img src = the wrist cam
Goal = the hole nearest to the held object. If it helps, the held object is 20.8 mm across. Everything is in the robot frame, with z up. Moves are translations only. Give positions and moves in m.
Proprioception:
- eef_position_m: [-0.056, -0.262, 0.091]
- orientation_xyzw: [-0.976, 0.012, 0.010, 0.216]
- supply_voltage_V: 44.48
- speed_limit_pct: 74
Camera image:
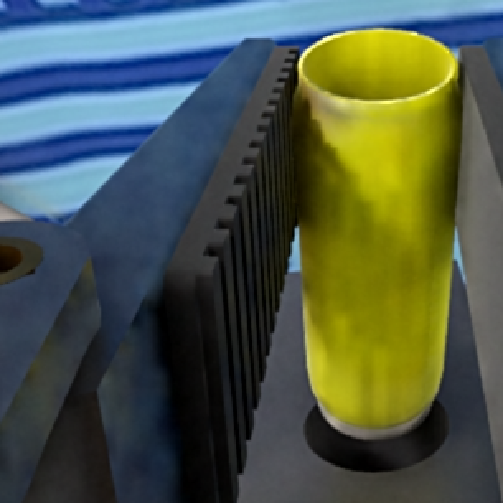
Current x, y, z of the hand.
[-0.056, -0.262, 0.091]
